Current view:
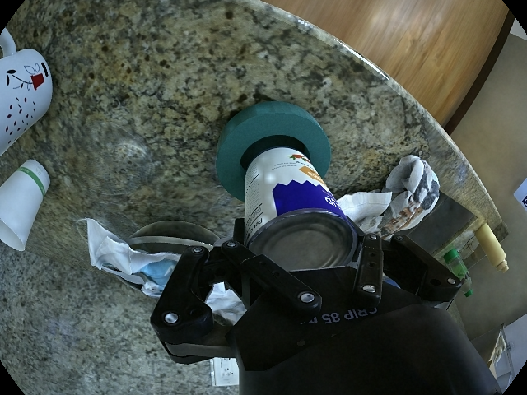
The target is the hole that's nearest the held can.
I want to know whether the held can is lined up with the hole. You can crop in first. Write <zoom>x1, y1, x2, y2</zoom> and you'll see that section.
<zoom>180, 120, 420, 360</zoom>
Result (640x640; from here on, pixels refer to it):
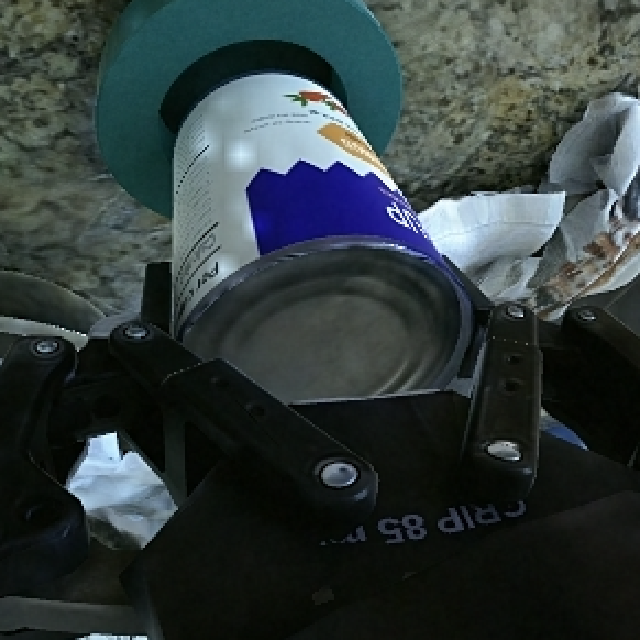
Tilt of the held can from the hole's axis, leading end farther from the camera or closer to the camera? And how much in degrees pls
farther, 15°
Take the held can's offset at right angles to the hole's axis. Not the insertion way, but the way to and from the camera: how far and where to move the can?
10.8 mm closer to the camera
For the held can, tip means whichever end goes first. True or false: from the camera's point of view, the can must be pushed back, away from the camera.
False
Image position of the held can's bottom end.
[266, 159]
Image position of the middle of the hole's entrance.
[254, 124]
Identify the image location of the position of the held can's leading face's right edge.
[355, 134]
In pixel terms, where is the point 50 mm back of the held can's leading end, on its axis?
[287, 228]
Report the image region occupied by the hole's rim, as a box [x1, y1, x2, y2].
[157, 39, 347, 193]
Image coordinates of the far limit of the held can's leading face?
[286, 233]
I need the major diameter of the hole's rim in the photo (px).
193 px
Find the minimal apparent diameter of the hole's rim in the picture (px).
151 px
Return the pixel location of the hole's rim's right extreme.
[347, 99]
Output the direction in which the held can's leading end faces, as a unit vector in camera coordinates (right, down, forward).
[-0.07, -0.52, 0.85]
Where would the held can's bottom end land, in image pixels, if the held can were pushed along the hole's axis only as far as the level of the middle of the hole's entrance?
[262, 143]
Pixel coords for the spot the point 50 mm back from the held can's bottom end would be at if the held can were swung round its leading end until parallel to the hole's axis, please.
[292, 256]
